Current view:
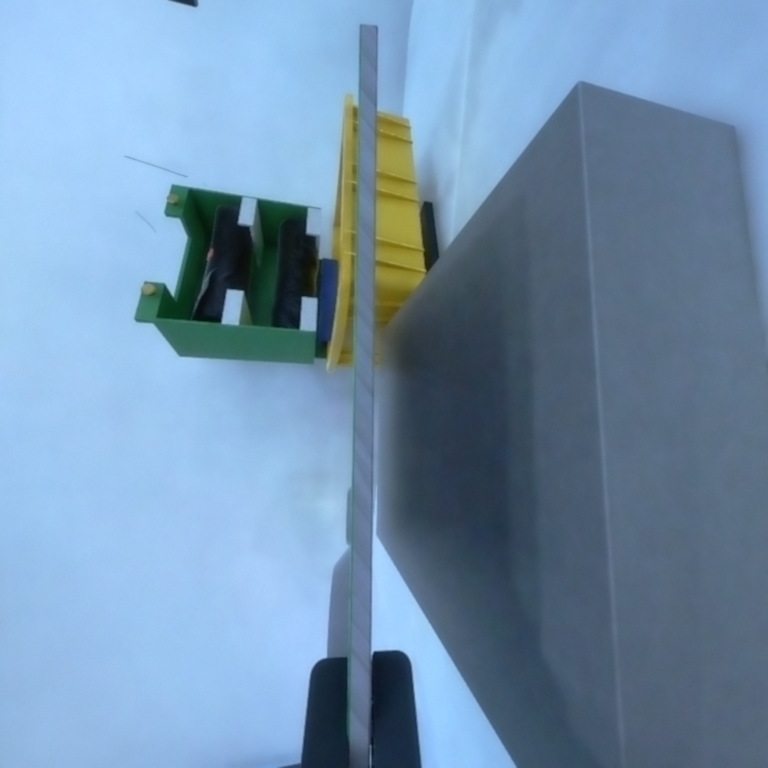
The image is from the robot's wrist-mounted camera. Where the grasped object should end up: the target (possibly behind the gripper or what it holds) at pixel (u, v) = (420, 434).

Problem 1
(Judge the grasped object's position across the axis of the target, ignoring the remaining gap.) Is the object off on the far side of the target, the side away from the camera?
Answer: No
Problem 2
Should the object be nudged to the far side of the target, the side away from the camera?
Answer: Yes
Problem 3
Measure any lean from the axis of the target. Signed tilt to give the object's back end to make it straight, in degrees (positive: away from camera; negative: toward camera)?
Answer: -9°
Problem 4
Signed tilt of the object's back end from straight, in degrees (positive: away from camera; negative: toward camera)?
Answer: +9°
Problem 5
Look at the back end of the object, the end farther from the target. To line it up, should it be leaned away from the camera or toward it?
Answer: Toward it
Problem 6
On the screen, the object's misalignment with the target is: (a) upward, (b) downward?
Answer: (a) upward
